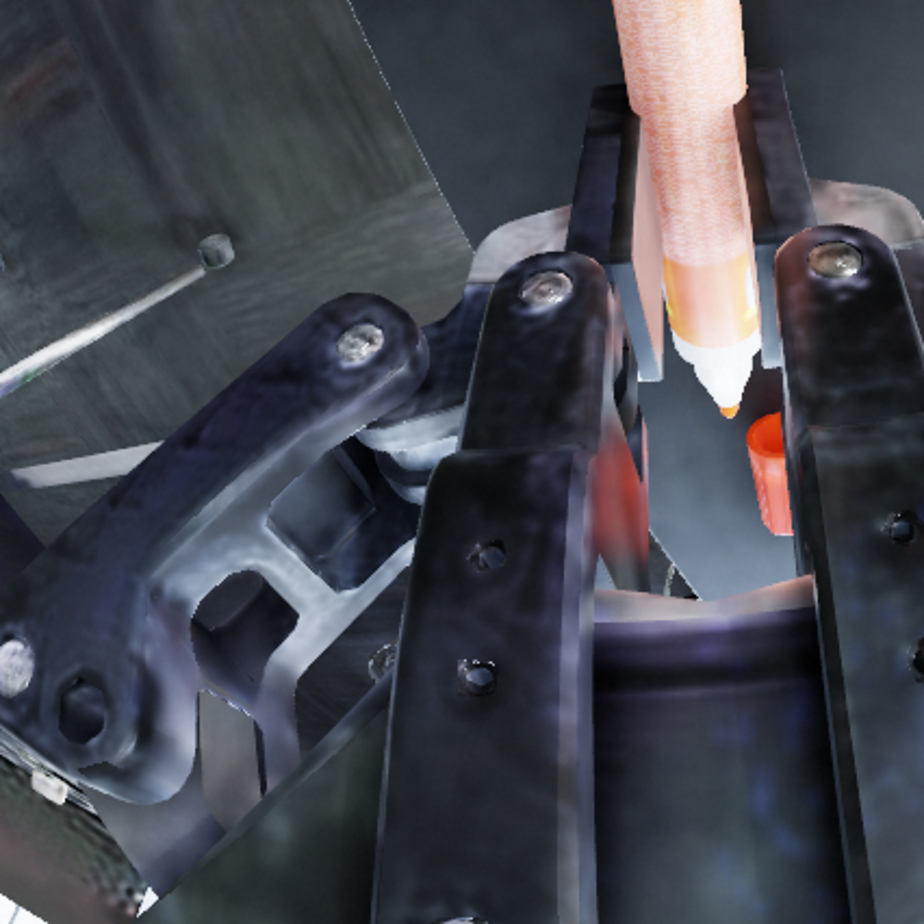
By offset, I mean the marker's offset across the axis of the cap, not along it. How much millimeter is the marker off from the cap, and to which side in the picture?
10 mm to the left
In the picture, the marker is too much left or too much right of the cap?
Too much left
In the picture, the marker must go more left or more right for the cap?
More right
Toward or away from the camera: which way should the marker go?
Away from the camera
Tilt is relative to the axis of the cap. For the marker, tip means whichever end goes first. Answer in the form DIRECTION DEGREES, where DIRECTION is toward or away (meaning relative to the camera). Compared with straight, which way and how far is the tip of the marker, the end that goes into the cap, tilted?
away 13.9
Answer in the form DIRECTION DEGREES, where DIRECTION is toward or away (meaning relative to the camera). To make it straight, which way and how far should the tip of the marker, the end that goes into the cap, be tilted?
toward 13.9
